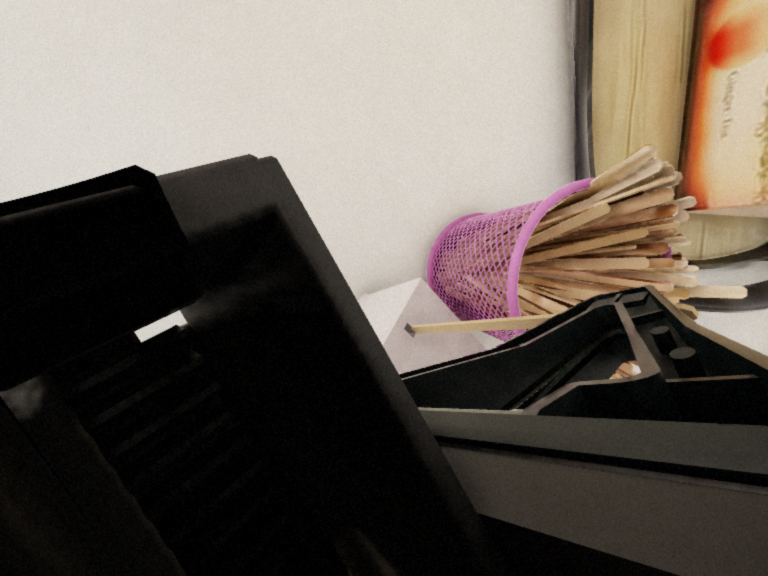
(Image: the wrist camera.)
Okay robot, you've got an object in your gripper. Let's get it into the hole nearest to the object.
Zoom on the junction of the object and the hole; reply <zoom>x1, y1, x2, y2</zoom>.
<zoom>370, 270, 470, 370</zoom>
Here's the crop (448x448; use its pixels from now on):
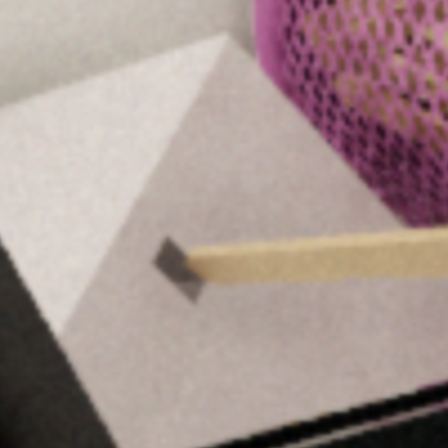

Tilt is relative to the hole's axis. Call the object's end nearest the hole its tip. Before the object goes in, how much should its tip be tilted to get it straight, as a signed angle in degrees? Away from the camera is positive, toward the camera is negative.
-11°

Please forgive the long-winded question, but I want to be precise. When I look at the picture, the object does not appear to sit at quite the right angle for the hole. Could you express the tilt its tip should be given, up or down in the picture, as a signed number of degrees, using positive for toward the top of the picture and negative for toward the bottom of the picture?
-3°

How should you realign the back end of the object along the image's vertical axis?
Tilt it up

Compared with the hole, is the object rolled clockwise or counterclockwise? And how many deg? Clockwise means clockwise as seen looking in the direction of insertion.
Can't tell exactly from this view: probably between 11 deg clockwise and 22 deg counterclockwise. I'd look again from closer, or from another side.

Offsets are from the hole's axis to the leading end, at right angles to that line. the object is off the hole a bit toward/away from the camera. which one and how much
toward, 2.6 mm

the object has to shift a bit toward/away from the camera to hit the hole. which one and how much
away, 2.6 mm
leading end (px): (197, 266)
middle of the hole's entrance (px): (180, 270)
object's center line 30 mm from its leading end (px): (376, 255)
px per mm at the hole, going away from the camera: 6.9
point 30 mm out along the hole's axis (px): (390, 234)
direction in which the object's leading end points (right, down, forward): [-0.46, 0.13, 0.88]
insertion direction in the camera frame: [-0.60, 0.20, 0.77]
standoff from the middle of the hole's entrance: 5.6 mm
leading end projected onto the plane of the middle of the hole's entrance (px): (162, 272)
